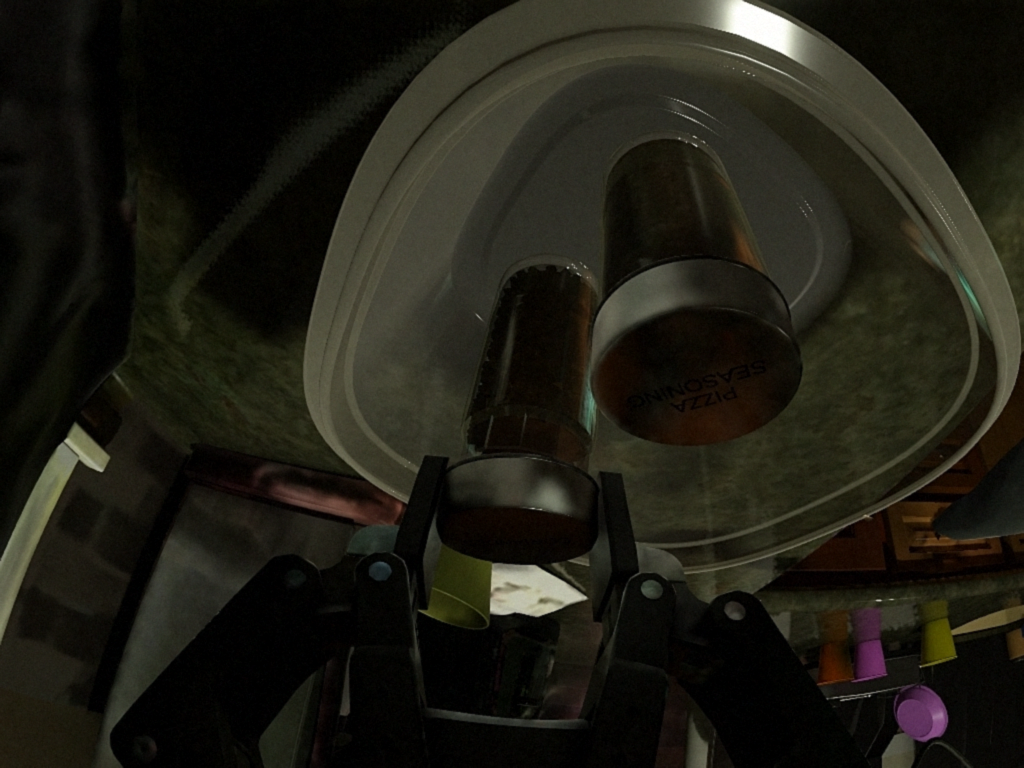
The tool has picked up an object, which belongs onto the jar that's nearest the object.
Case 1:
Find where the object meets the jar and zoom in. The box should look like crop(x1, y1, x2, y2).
crop(350, 330, 640, 620)
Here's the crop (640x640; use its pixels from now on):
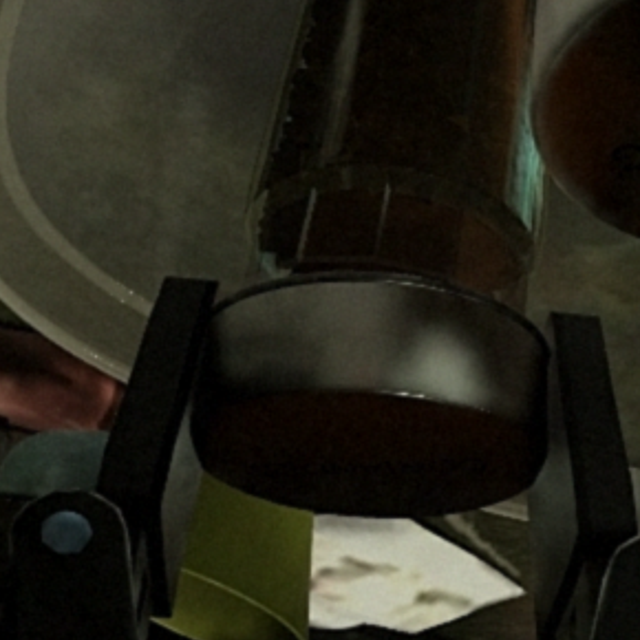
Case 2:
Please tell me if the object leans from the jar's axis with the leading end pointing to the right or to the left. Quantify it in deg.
Left, 4.5 degrees
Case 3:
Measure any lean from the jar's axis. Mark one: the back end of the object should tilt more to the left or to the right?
left
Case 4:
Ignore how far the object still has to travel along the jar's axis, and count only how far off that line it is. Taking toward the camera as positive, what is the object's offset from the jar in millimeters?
3.3 mm
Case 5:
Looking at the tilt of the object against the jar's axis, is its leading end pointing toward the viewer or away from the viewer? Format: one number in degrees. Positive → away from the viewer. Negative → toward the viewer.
0.7
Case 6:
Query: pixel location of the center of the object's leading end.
x=372, y=358
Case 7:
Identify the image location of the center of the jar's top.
x=376, y=333
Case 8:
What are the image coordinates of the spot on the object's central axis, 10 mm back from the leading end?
x=366, y=432
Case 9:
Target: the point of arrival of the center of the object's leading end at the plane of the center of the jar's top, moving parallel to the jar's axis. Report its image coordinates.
x=378, y=321
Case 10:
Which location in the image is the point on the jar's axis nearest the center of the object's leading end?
x=370, y=369
